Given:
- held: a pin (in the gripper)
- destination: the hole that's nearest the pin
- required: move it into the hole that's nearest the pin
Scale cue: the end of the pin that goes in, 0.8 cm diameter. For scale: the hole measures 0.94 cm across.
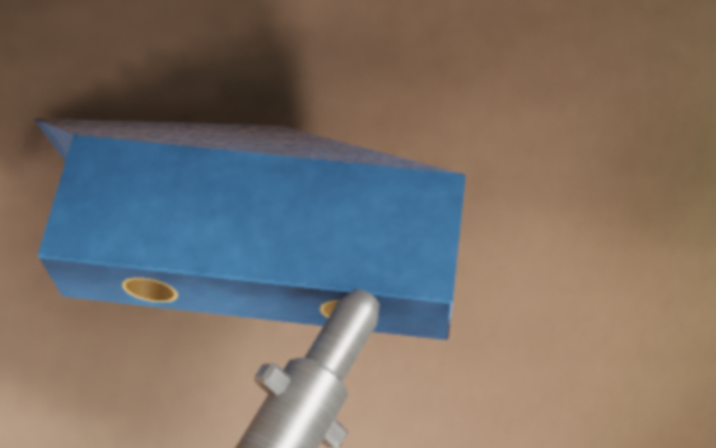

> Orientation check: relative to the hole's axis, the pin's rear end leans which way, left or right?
left
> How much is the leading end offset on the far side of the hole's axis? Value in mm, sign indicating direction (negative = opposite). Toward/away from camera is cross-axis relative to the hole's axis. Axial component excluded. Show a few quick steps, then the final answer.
Leading end at [366, 297], hole at [348, 312]
Gap along the axis ≈ 1.1 mm
Pushed straight in, it lands at [367, 292]
Its miss has a component of 22.6 px towards the camera
Scale that way ≈ 2.17 px/mm
Offset = 22.6 / 2.17 = 10.4 mm
Answer: -10.4
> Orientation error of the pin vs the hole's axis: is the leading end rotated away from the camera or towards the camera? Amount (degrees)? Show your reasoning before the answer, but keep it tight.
If it were straight, the pin would be seen about 66° from end-on
It's seen about 64° from end-on
Its rear end leans 66 - 64 = 2° towards the camera, so its leading end points away from the camera
Answer: away, 2°
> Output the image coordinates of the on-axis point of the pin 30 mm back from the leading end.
[284, 436]
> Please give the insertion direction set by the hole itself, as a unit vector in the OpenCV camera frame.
[0.13, -0.87, 0.48]
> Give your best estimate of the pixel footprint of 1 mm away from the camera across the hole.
2.1
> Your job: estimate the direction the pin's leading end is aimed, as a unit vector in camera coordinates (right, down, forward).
[0.46, -0.74, 0.49]
